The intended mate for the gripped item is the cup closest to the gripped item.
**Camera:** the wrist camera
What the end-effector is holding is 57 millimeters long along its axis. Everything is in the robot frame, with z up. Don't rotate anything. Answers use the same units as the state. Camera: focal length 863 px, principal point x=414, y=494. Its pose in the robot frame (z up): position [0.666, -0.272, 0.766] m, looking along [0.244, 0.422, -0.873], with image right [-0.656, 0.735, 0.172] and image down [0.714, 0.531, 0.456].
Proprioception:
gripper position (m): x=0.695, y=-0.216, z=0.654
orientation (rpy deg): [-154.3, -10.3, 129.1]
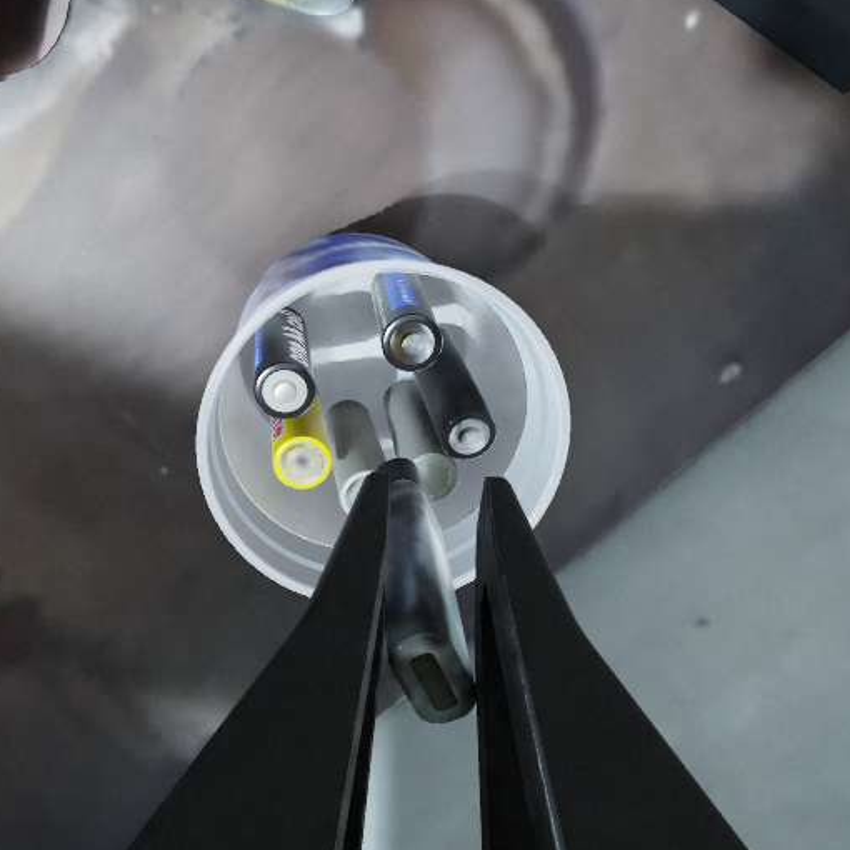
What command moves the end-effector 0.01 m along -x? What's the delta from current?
x=-0.010, y=0.000, z=0.000

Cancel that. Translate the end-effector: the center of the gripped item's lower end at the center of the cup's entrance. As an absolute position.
x=0.694, y=-0.217, z=0.636

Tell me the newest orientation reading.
[-154.3, -10.3, 129.1]
